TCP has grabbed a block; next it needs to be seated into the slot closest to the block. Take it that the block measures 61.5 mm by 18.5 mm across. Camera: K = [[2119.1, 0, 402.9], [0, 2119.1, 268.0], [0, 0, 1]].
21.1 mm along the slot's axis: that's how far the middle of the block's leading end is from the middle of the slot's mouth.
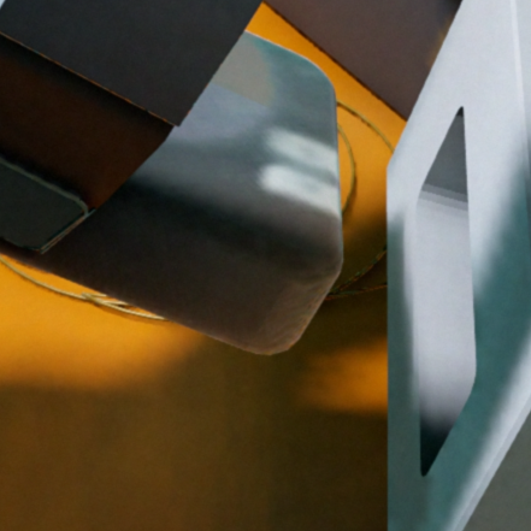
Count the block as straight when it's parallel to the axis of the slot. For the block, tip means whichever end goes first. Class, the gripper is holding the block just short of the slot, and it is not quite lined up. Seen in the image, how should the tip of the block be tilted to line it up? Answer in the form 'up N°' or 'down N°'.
up 7.4°
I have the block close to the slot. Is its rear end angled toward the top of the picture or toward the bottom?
Top
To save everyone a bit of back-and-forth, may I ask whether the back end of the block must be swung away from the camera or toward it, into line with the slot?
Away
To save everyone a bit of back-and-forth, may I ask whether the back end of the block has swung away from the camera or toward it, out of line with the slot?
Toward
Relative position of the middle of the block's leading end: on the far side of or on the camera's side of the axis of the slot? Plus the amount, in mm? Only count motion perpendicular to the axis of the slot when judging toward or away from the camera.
2.3 mm to the far side
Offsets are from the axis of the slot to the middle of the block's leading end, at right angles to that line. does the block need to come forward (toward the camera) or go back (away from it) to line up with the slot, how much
forward, 2.3 mm
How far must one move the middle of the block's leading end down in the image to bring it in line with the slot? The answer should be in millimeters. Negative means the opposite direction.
5.3
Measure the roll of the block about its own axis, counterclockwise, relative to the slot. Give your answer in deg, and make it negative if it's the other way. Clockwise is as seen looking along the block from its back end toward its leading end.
7.3
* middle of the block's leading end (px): (318, 212)
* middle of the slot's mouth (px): (443, 281)
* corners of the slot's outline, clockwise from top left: (463, 97), (476, 381), (420, 486), (415, 198)
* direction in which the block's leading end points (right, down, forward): [0.88, 0.37, 0.30]
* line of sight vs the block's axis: 75.1°
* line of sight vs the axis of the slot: 75.6°
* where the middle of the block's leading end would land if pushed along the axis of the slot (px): (448, 247)
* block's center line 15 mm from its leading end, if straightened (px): (223, 186)
